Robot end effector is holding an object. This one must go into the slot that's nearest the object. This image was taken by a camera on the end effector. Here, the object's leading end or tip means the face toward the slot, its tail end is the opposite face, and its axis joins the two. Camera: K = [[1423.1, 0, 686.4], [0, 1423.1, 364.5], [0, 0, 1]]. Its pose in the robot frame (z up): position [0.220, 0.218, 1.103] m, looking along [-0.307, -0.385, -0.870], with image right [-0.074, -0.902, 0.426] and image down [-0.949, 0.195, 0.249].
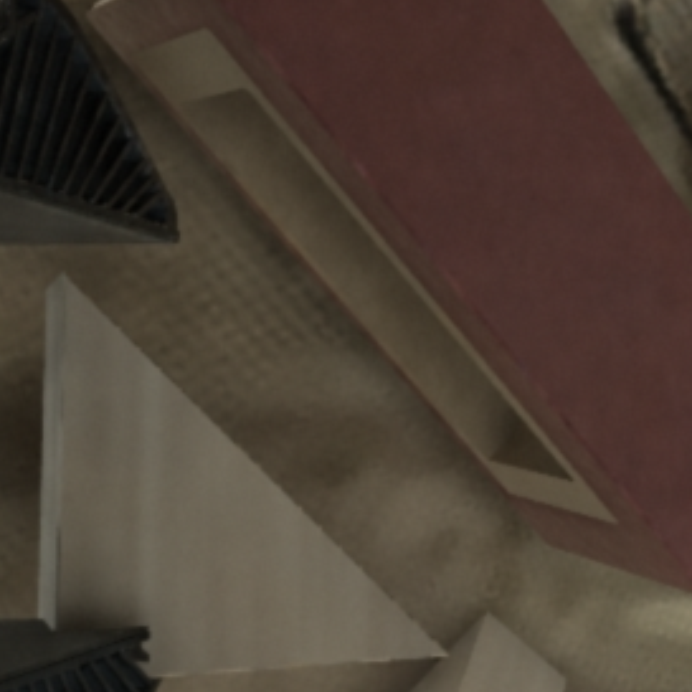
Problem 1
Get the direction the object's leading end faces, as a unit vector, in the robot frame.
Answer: [0.49, -0.84, -0.23]

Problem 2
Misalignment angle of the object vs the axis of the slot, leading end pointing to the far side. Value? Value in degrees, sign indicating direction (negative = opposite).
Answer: -1

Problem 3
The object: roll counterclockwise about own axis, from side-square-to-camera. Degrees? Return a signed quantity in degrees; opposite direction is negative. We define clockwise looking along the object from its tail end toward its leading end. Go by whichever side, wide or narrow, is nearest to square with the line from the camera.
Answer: -9

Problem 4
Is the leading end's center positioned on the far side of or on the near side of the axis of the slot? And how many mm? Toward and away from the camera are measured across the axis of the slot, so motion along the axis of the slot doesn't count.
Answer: 1.7 mm to the near side

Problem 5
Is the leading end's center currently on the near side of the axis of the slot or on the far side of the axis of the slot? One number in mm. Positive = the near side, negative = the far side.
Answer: 1.7

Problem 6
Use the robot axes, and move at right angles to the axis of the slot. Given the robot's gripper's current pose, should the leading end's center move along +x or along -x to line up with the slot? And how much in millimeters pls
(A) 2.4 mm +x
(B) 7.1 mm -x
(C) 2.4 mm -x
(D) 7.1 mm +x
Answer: A

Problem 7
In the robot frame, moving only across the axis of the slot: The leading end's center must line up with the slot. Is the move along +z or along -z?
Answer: -z

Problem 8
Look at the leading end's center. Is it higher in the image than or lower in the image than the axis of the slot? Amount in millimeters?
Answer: 4.0 mm lower

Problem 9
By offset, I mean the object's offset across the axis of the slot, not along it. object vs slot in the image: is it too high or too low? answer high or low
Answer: low

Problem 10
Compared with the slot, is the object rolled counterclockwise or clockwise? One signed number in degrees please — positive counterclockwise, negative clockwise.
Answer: 10

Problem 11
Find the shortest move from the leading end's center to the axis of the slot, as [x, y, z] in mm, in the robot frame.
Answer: [2.4, 2.3, -2.8]

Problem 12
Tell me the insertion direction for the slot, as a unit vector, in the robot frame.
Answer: [0.50, -0.83, -0.26]

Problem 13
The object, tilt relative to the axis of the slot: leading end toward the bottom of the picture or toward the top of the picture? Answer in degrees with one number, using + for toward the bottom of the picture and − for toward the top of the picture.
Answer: 1

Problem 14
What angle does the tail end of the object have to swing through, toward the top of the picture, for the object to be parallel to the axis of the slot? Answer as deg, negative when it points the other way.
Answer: -1
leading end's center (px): [249, 472]
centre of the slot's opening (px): [383, 298]
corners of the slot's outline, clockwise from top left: [178, 103], [246, 87], [575, 482], [487, 460]
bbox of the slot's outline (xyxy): [178, 87, 575, 482]
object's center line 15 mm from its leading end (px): [166, 553]
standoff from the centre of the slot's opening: 31.4 mm
